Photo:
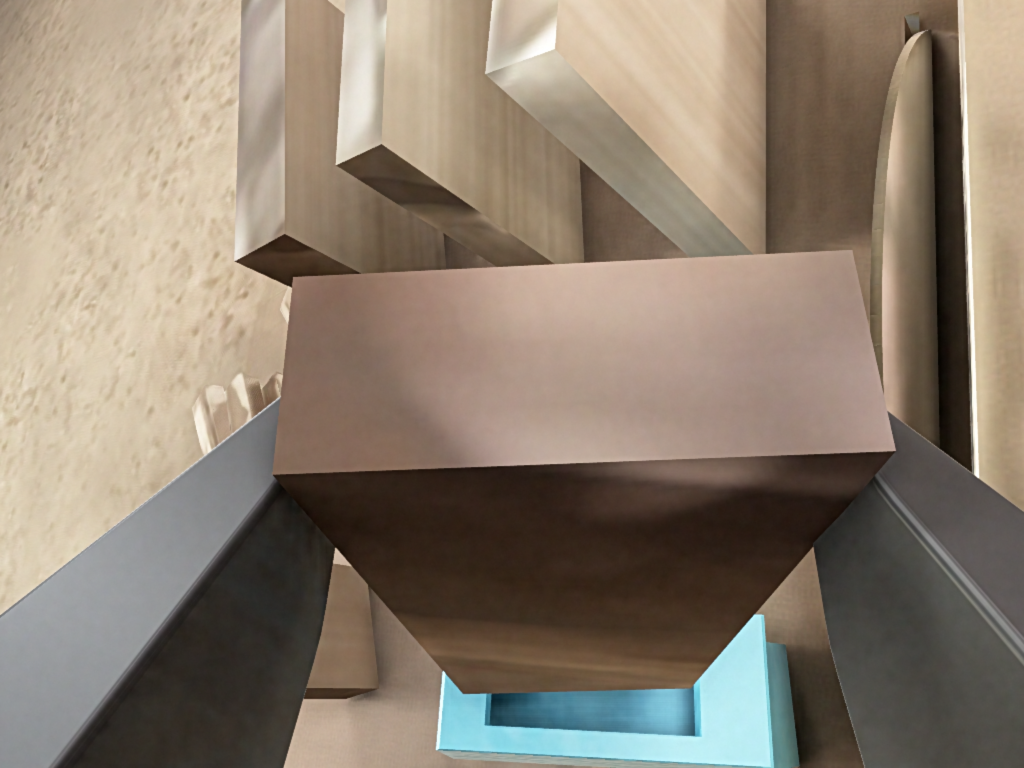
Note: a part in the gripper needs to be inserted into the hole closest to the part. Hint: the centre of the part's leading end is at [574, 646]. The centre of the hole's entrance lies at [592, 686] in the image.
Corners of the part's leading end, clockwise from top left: [463, 607], [682, 600], [690, 688], [463, 694]
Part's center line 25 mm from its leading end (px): [574, 620]
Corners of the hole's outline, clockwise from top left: [489, 639], [698, 648], [701, 736], [484, 725]
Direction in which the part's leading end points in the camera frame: [0.06, 0.44, 0.90]
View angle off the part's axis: 10 degrees
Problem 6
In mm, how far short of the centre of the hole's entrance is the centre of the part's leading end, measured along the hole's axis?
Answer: Hard to tell when looking along the axis: probably 0 to 20 mm. A side view would settle it.
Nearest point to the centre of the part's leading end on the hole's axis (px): [593, 674]
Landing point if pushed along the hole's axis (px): [574, 660]
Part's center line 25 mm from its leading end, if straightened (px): [573, 620]
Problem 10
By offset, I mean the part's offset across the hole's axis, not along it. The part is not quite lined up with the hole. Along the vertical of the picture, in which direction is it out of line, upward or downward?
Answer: Upward
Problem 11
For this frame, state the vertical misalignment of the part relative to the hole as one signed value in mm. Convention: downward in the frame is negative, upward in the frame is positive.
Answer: +5.1 mm
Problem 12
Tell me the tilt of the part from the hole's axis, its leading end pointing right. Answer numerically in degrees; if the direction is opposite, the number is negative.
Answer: 0
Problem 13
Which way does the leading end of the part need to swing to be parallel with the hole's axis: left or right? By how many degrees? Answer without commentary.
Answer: 0 degrees
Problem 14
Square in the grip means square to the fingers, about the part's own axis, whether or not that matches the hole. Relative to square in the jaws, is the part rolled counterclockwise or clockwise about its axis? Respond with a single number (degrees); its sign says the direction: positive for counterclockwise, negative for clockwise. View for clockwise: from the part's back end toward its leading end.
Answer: 3
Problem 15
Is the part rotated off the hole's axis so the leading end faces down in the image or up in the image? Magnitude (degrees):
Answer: 0 degrees
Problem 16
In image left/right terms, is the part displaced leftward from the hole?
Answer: Yes
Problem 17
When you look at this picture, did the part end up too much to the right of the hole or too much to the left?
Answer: left
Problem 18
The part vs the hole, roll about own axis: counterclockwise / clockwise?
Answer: Counterclockwise
